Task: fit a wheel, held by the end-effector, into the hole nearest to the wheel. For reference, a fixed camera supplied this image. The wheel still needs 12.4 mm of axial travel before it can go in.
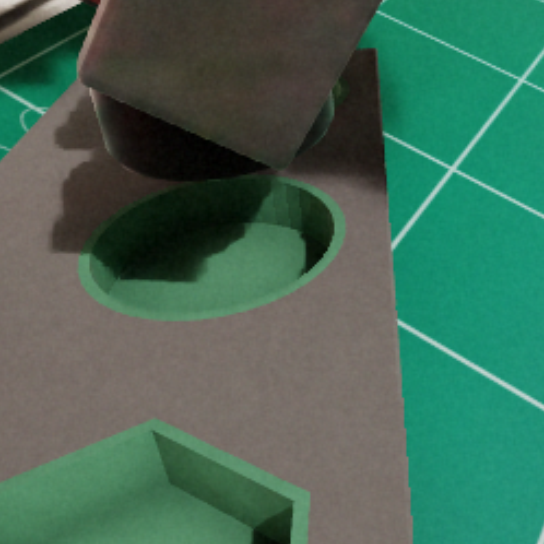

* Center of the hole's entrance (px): (212, 236)
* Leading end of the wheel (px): (222, 132)
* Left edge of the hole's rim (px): (89, 259)
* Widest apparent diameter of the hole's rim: 248 px
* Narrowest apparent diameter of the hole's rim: 126 px
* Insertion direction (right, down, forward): [0.10, 0.81, 0.58]
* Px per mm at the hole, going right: 8.5
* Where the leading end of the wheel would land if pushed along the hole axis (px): (240, 230)
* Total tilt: 1°
